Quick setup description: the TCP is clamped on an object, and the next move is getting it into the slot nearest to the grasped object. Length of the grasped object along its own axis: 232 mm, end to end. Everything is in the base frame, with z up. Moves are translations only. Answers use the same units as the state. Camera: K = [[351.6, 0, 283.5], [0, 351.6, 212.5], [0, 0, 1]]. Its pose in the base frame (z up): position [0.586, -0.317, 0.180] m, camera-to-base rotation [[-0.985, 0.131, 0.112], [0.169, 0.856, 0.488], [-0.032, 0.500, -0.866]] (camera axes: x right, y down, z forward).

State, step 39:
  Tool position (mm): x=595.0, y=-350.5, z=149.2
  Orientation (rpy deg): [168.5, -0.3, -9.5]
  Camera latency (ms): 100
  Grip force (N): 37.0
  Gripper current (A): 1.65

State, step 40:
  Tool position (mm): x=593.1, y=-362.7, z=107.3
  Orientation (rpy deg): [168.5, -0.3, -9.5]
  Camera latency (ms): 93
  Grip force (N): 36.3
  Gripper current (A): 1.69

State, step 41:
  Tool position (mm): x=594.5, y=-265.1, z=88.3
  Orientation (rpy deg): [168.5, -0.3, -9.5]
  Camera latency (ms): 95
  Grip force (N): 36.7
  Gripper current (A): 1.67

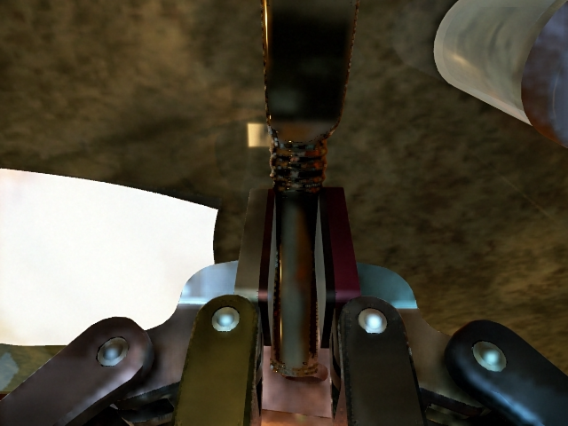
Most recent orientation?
[168.5, -0.3, -9.5]
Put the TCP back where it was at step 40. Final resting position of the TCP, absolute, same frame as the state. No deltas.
x=593.1, y=-362.7, z=107.3
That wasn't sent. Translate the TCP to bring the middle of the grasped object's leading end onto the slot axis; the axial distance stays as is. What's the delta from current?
x=-4.6, y=-0.1, z=-2.2
